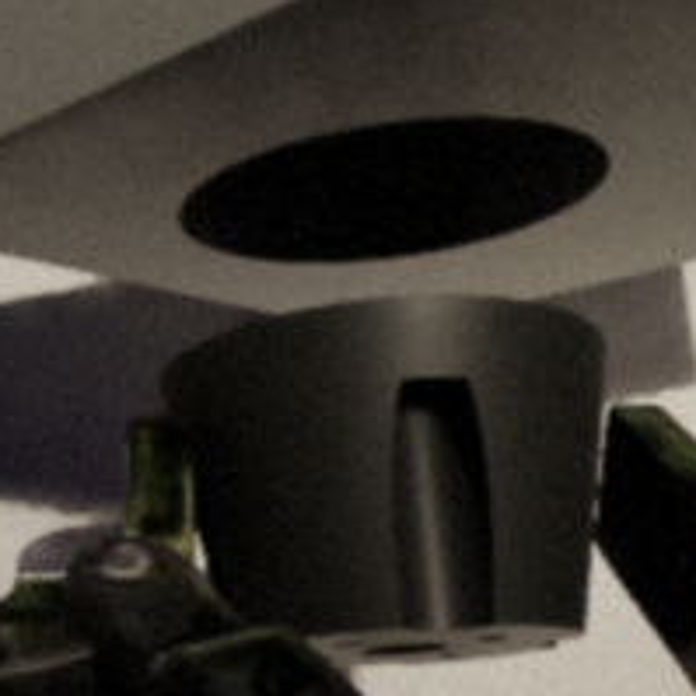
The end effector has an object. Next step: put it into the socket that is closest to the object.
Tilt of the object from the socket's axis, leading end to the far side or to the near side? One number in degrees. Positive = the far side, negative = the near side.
8
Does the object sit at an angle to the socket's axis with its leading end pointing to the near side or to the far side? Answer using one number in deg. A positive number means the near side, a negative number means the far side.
-8
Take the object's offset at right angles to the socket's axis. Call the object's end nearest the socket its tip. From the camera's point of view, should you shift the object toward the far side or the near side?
The far side
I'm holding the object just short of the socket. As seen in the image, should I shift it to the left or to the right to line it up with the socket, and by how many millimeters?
To the right, 4.6 mm
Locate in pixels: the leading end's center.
[377, 378]
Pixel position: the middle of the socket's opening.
[388, 201]
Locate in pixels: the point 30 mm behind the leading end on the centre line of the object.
[399, 590]
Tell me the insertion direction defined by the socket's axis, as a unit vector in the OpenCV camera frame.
[-0.08, -0.98, 0.21]
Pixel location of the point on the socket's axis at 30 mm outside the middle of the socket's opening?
[411, 393]
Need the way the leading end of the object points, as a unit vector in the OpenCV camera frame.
[-0.05, -0.94, 0.33]
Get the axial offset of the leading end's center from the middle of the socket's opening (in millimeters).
28.7 mm
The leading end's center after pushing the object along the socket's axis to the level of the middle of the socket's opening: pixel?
[356, 187]
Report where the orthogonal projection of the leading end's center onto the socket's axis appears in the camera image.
[410, 385]
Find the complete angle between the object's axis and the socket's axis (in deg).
8 deg
